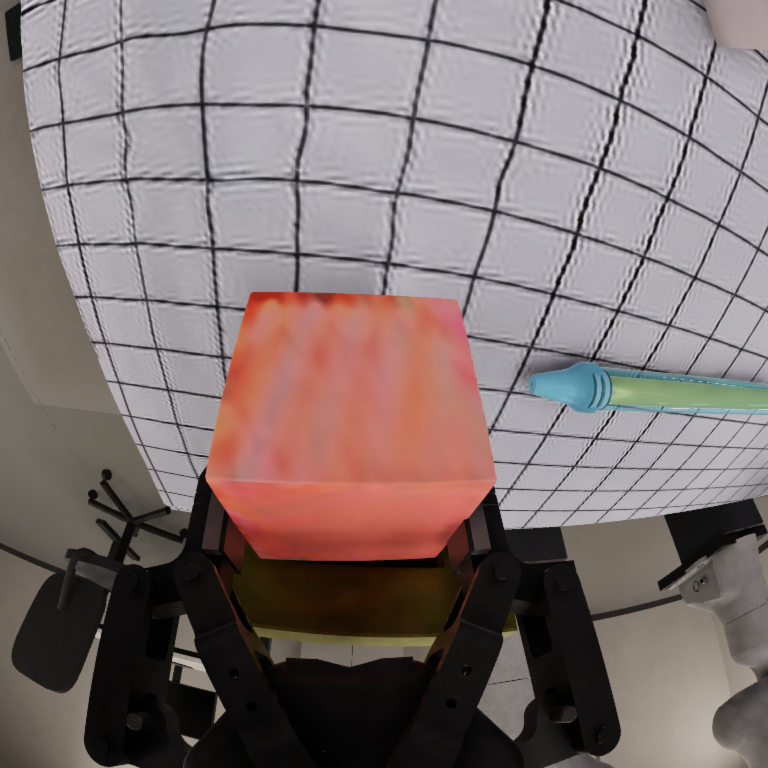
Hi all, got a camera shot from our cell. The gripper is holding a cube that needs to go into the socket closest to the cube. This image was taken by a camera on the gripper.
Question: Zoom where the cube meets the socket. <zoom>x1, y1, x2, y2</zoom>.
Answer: <zoom>140, 220, 570, 650</zoom>
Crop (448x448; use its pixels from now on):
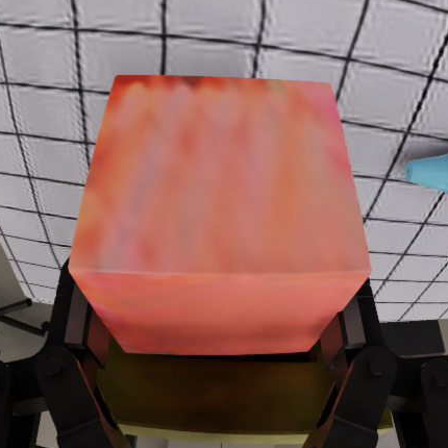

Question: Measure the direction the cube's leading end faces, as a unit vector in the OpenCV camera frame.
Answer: [-0.10, 0.65, 0.76]

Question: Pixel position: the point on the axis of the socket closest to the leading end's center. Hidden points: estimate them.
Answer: (226, 273)

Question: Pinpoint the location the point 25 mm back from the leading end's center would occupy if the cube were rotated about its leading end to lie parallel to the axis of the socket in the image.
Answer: (214, 234)

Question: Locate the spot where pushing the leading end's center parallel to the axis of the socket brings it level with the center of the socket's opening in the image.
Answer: (213, 280)

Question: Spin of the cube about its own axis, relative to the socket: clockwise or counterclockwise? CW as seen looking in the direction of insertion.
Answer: Counterclockwise

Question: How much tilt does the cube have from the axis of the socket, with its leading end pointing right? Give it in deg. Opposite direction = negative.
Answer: -1

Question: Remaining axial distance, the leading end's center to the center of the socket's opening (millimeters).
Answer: 6.0 mm

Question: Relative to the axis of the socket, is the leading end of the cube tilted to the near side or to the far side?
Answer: Far side

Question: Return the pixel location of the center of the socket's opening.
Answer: (226, 281)

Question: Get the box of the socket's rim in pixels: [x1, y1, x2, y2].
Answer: [124, 211, 321, 362]
